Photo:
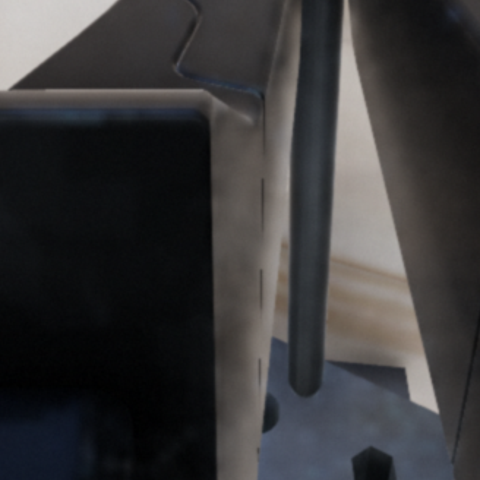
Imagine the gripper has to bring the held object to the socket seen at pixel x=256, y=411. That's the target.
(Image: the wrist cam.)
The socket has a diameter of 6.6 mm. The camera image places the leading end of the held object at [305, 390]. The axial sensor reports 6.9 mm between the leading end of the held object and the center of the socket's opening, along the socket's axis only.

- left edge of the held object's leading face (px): [289, 389]
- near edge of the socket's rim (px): [255, 434]
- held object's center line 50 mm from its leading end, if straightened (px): [320, 147]
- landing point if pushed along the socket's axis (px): [303, 416]
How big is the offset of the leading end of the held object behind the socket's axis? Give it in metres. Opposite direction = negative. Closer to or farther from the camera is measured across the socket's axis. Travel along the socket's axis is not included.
-0.0003
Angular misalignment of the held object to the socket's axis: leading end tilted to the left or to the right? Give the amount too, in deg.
right, 1 degree
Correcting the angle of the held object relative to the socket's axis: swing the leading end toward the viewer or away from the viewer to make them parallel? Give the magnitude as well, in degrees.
away, 11 degrees
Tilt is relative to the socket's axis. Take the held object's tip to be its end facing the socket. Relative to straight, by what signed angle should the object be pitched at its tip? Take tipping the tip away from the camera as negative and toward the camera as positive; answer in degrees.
-11°
